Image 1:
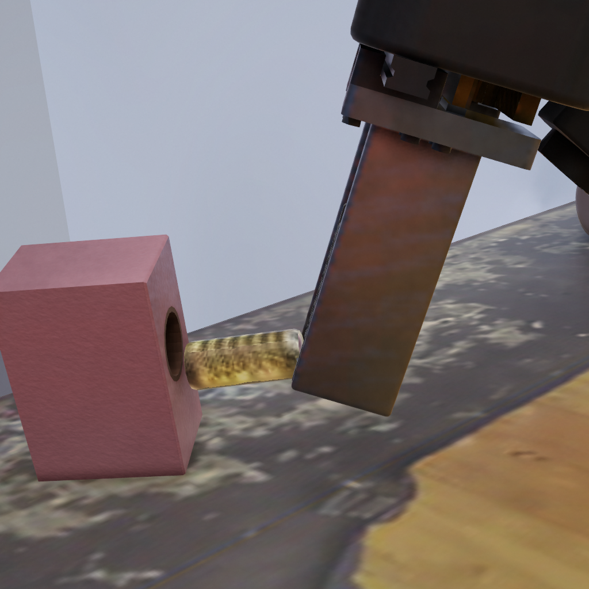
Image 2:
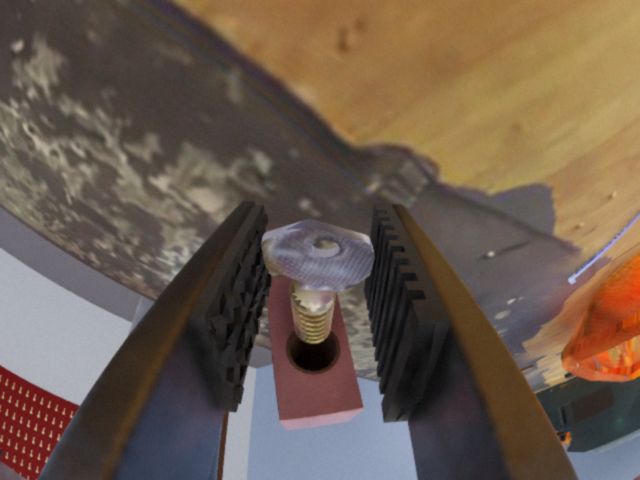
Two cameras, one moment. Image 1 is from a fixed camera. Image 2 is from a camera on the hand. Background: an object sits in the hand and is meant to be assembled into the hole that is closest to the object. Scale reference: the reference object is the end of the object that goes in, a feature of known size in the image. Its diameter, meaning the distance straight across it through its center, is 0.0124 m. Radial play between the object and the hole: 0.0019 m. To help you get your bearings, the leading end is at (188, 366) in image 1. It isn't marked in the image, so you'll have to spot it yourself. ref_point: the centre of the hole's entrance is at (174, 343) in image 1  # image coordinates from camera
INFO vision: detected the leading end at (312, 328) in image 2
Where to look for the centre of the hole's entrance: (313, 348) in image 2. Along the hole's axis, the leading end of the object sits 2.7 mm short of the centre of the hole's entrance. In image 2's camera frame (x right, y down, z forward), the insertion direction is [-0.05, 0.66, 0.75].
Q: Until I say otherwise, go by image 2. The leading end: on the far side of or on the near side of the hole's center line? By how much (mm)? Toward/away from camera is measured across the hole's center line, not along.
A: far side, 6.4 mm

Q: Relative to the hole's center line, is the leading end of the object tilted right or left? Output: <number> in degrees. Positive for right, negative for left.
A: 1

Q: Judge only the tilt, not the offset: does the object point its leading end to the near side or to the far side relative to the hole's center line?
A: far side

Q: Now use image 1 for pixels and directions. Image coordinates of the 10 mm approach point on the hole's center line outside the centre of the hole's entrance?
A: (213, 341)

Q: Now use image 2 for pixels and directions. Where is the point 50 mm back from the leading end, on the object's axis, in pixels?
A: (313, 236)

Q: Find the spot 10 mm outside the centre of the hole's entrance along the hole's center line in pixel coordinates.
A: (313, 337)

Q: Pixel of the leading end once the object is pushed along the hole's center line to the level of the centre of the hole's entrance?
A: (312, 331)

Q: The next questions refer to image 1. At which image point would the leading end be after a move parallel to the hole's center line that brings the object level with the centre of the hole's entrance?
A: (177, 367)

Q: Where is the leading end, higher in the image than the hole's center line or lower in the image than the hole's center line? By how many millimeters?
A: lower, 5.9 mm
